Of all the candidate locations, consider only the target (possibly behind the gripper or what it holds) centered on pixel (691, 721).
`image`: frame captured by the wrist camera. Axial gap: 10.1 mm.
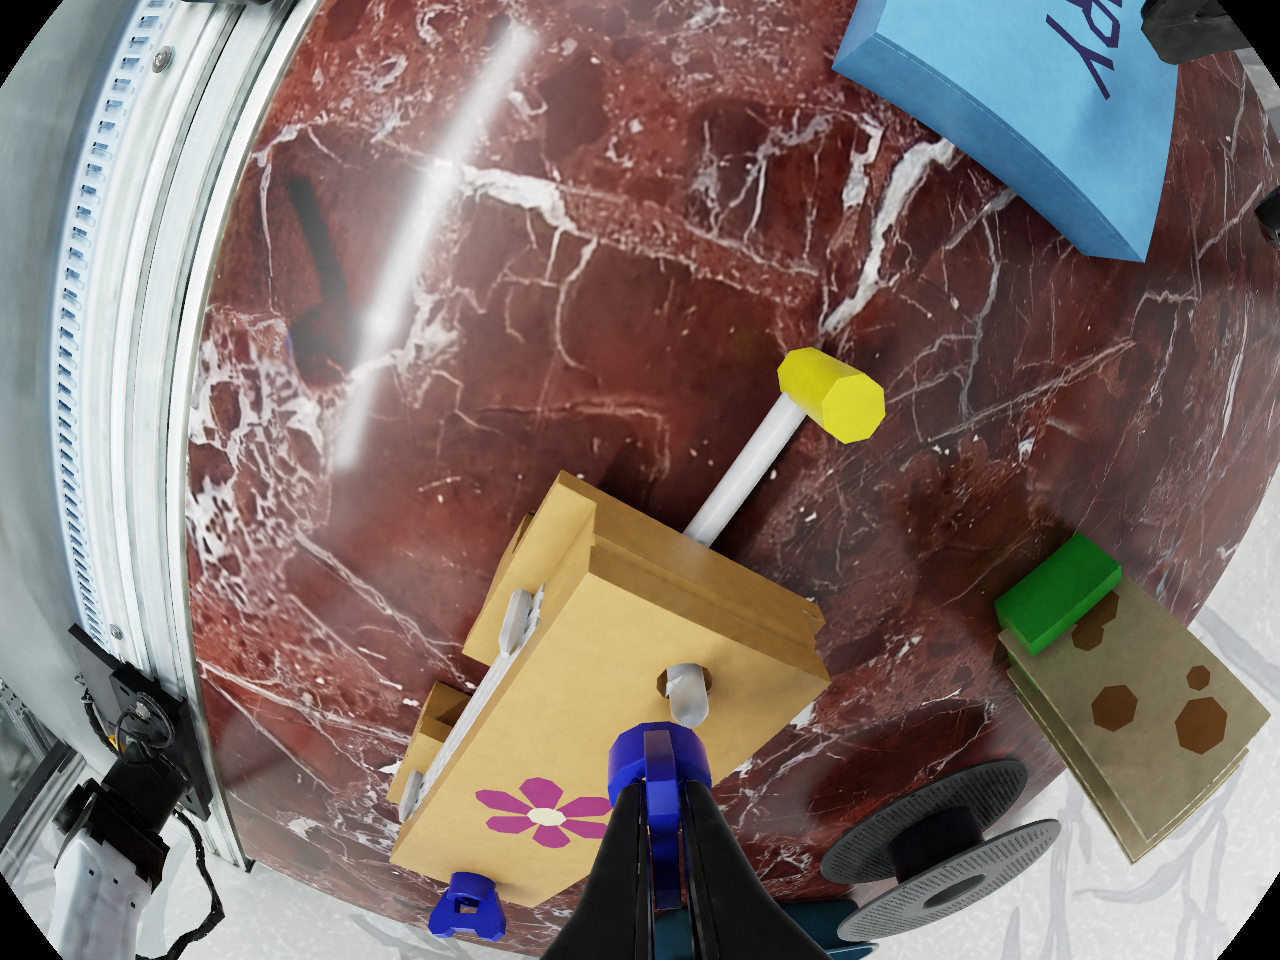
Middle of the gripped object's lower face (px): (657, 756)
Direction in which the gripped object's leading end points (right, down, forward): [-0.02, -0.18, 0.98]
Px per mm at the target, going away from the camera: 2.6
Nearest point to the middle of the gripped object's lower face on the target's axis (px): (695, 754)
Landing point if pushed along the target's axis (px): (654, 723)
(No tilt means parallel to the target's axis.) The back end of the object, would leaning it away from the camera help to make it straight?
Yes
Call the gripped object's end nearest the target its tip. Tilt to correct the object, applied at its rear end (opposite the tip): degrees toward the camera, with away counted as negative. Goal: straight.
-13°
